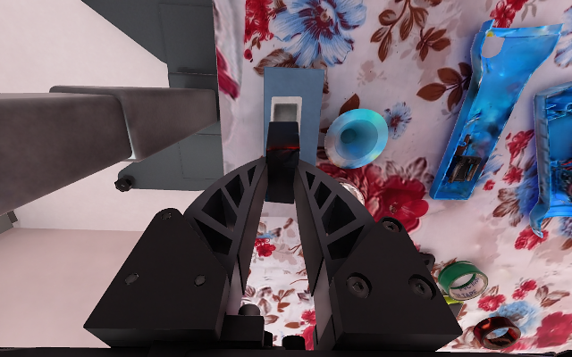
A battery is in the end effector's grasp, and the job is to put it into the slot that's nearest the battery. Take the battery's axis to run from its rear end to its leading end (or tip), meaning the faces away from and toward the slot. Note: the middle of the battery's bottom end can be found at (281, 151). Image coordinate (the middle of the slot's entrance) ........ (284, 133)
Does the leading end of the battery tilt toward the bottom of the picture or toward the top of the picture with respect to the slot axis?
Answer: up
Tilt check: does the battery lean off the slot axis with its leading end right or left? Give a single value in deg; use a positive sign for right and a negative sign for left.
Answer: 1.2
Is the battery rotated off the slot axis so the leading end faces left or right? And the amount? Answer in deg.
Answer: right, 1.2°
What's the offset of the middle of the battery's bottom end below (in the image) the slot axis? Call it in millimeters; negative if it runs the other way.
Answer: 4.2
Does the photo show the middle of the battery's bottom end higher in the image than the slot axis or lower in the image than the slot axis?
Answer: lower
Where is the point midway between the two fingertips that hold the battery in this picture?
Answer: (280, 172)
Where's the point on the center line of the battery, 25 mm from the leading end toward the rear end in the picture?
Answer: (280, 178)
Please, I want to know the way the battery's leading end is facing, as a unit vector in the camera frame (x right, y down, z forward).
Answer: [0.00, -0.69, 0.72]
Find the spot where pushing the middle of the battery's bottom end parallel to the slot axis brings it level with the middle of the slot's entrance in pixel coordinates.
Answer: (281, 138)
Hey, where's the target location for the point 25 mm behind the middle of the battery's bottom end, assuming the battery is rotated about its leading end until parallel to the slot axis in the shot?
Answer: (281, 163)
